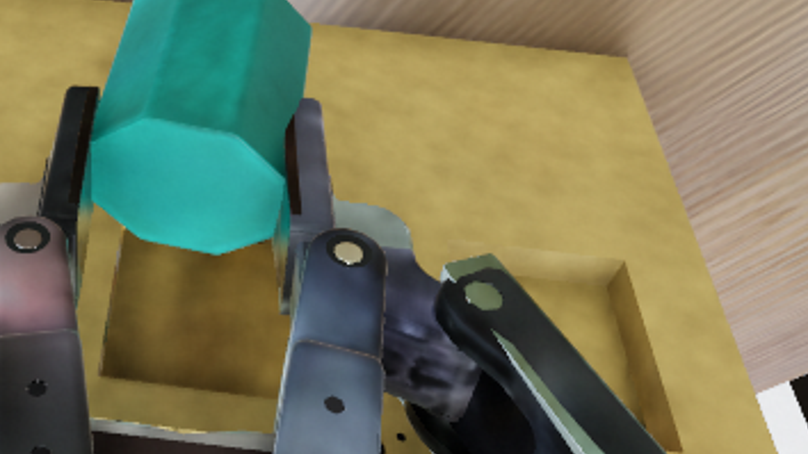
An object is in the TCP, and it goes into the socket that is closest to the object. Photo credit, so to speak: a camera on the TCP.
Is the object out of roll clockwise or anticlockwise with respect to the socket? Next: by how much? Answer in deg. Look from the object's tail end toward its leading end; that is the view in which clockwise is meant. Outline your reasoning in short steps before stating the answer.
Across its leading end, its midline runs from (153, 158) to (239, 175)
Matched to the socket, that would run from (153, 161) to (240, 171)
So it's rolled about 5° clockwise
Answer: 5° clockwise

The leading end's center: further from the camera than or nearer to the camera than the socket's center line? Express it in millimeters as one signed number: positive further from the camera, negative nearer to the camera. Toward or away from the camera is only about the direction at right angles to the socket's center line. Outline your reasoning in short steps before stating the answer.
Leading end at (196, 166), socket at (205, 292)
Gap along the axis ≈ 20.4 mm
Pushed straight in, it lands at (188, 224)
Its miss has a component of 64.0 px further from the camera
Scale that way ≈ 3.81 px/mm
Offset = 64.0 / 3.81 = 16.8 mm
Answer: 16.8

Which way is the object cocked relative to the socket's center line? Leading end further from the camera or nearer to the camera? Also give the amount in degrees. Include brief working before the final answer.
If it were straight, the object would be seen about 40° from end-on
It's seen about 38° from end-on
Its tail end leans 40 - 38 = 2° nearer to the camera, so its leading end points further from the camera
Answer: 2° further

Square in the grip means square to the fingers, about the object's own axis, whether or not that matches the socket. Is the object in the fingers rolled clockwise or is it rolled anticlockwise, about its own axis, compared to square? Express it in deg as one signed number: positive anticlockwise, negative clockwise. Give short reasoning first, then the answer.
Across its leading end, its midline runs from (153, 158) to (239, 175)
Square in the fingers, that would run from (152, 163) to (240, 170)
So it's rolled about 8° clockwise
Answer: -8

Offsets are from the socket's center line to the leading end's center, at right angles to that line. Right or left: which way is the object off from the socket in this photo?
It's off to the left.

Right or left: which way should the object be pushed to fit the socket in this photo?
It should be pushed to the right.

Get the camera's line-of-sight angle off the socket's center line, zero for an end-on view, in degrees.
33

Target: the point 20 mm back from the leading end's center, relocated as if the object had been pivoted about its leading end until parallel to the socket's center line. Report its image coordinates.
(205, 101)
